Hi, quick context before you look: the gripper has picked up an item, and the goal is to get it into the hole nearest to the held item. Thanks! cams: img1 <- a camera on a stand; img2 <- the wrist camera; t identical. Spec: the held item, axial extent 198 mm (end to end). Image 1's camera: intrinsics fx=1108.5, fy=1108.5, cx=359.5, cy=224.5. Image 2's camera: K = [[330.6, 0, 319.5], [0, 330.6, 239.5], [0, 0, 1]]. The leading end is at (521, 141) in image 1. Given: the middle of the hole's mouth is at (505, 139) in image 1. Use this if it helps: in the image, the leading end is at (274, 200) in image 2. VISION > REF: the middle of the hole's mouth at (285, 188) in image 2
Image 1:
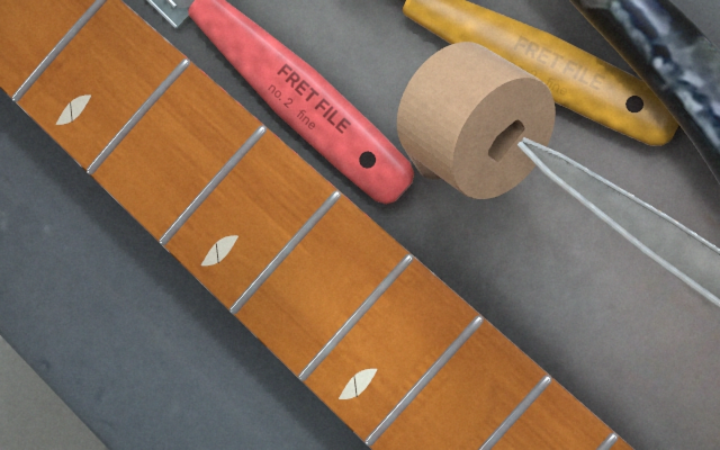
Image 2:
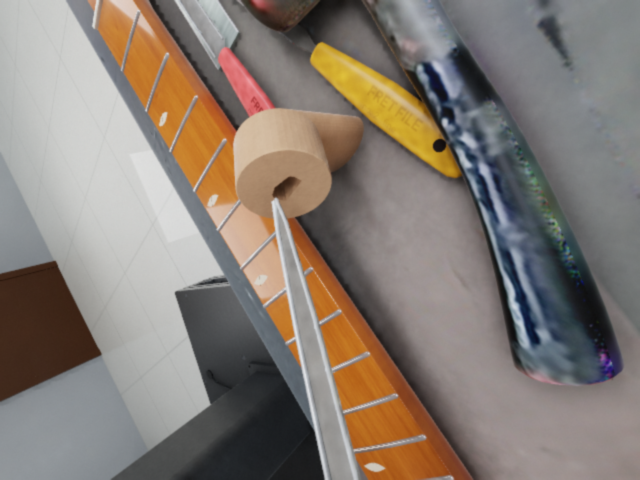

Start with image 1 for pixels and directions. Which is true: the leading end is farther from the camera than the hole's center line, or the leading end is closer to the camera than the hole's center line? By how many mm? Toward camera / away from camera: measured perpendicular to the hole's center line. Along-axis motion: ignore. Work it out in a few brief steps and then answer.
Image 1: leading end at (521, 141), hole at (505, 139)
Image 2: leading end at (274, 200), hole at (285, 188)
Let g be the gap along the axis, d the offset away from image 1's camera, and s the offset downward in image 1
s ≈ -1.7 mm
In image 1 it looks 3.4 mm out along the axis: 0.79 g + 0.62 d = 3.4
In image 2 it looks -4.0 mm across the axis (right is positive): 0.88 d - 0.48 s = -4.0
Solving: g = 8.6 mm, d = -5.5 mm
Answer: 5.5 mm closer

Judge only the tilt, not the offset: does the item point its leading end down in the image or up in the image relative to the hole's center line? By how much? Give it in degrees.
1° up

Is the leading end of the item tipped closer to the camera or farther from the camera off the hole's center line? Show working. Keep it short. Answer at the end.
If it were straight, the item would be seen about 53° from end-on
It's seen about 57° from end-on
Its back end leans 57 - 53 = 4° farther from the camera, so its leading end points closer to the camera
Answer: closer
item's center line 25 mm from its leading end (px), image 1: (597, 194)
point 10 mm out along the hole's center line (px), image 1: (532, 157)
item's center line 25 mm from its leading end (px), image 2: (290, 265)
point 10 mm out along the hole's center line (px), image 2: (288, 209)
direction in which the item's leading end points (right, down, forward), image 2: [-0.25, -0.82, 0.52]
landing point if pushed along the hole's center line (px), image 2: (272, 181)
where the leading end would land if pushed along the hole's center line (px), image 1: (497, 126)

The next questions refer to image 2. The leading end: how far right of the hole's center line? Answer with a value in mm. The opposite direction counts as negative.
-4.1

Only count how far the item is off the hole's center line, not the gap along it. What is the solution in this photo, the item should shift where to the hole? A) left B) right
B
